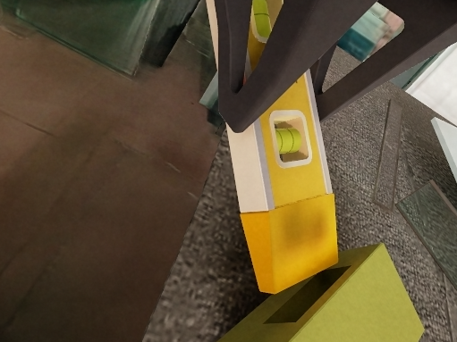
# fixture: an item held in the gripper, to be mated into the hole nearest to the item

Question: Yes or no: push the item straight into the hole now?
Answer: No. Swing the item's back end 14.9° to the left, pivoting on its leading end. Turn it 2.5° anticlockwise, as seen from its back end. Then push it straight in.
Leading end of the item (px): (302, 276)
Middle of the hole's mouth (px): (309, 292)
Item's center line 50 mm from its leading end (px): (280, 154)
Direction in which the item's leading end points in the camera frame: [0.17, 0.98, -0.09]
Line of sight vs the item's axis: 74.3°
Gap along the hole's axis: 7.1 mm
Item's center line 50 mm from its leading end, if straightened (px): (250, 163)
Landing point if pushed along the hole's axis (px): (309, 293)
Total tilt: 14.9°
